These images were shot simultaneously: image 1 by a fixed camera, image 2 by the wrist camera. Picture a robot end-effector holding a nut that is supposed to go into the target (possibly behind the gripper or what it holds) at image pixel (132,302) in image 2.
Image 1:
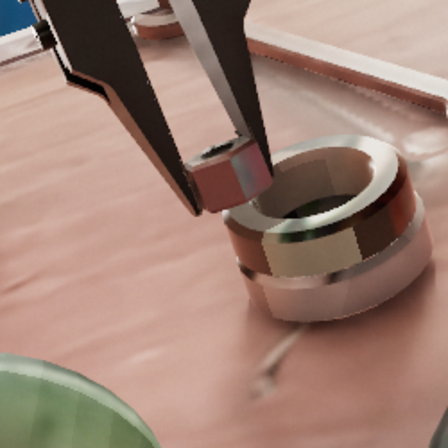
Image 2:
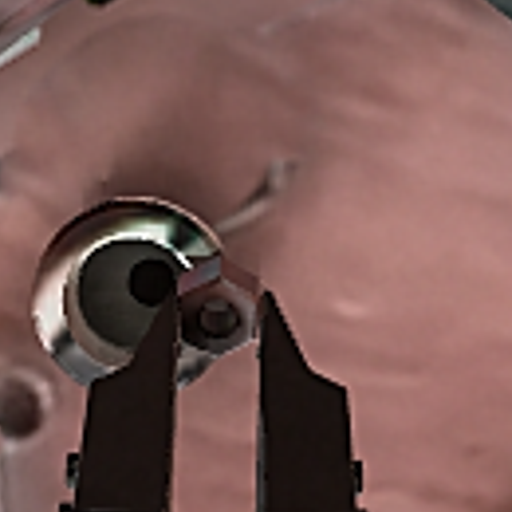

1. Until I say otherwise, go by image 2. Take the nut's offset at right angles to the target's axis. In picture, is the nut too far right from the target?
Yes
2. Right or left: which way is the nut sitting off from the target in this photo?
right
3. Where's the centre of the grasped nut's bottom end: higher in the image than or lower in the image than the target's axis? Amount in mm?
2 mm higher
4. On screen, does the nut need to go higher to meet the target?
No
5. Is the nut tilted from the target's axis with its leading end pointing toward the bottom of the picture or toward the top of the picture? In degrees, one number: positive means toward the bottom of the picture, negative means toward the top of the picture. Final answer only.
-16.7
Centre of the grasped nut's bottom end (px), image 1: (237, 197)
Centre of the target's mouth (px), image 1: (311, 182)
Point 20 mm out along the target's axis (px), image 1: (285, 95)
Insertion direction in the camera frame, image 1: [0.26, 0.82, 0.50]
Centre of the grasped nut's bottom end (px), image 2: (218, 294)
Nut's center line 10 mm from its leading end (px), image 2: (217, 320)
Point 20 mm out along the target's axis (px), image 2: (120, 322)
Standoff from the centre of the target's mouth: 5 mm
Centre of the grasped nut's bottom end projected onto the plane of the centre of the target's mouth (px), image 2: (219, 290)
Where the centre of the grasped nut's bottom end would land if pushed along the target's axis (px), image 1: (244, 221)
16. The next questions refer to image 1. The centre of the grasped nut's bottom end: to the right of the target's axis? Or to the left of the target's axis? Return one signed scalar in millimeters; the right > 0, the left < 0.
-15
